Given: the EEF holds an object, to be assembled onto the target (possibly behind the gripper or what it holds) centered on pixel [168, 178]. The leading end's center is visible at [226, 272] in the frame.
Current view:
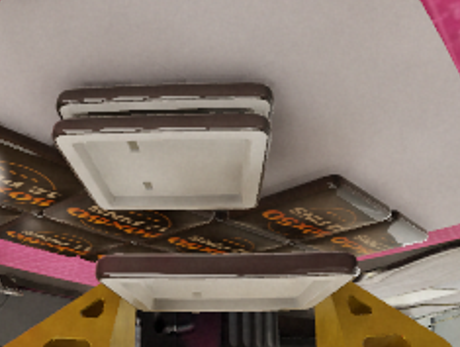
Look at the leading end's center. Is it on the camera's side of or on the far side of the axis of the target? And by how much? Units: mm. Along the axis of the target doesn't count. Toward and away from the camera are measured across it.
Camera's side, 4.7 mm

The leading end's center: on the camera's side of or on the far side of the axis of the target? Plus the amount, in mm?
Camera's side, 4.7 mm

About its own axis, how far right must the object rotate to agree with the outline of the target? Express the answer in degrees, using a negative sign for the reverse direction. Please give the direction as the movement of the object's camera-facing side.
0
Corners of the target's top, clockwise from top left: [44, 134], [275, 128], [258, 210], [99, 211]
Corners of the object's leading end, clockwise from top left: [102, 246], [350, 243], [307, 287], [143, 289]
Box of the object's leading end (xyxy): [102, 243, 350, 289]
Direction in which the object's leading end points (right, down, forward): [0.00, -0.91, 0.41]
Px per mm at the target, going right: 3.8
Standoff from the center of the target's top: 26.0 mm
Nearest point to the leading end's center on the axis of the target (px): [166, 276]
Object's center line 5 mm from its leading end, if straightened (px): [226, 293]
